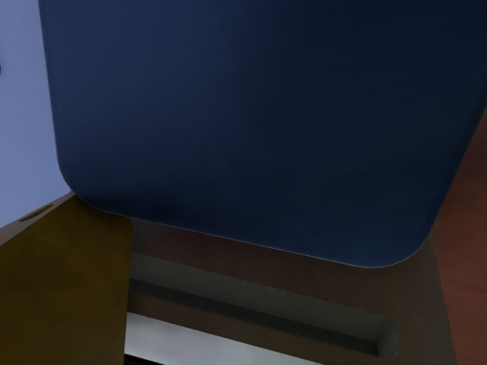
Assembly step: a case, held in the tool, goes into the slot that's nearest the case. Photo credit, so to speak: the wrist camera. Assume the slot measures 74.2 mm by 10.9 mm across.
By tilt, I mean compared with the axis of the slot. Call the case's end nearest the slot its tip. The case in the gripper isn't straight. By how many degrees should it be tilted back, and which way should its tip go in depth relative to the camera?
11.9°, tip away from the camera

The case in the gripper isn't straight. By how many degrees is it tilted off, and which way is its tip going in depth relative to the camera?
11.9°, tip toward the camera

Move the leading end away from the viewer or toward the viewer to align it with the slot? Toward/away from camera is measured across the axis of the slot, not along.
Toward

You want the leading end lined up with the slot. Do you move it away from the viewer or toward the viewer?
Toward

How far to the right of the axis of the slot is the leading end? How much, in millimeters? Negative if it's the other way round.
-6

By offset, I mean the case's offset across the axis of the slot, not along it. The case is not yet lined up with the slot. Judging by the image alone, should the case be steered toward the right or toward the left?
Toward the right

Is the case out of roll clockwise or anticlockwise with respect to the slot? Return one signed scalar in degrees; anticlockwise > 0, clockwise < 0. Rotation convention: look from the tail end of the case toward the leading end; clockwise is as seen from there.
+0.3

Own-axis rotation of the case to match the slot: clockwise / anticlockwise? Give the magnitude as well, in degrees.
Clockwise, 0.3 degrees

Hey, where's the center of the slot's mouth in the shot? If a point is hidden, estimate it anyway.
[246, 300]

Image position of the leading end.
[231, 228]

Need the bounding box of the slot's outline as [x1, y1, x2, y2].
[101, 250, 396, 356]

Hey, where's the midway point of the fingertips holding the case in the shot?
[272, 147]

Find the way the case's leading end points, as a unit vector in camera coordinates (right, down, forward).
[-0.12, 0.86, 0.49]

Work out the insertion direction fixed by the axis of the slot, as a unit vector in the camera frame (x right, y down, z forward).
[-0.11, 0.74, 0.66]

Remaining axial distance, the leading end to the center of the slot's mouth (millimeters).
23 mm

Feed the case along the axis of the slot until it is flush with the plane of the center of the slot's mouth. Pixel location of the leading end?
[222, 287]

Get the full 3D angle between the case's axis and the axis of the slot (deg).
12.0 degrees
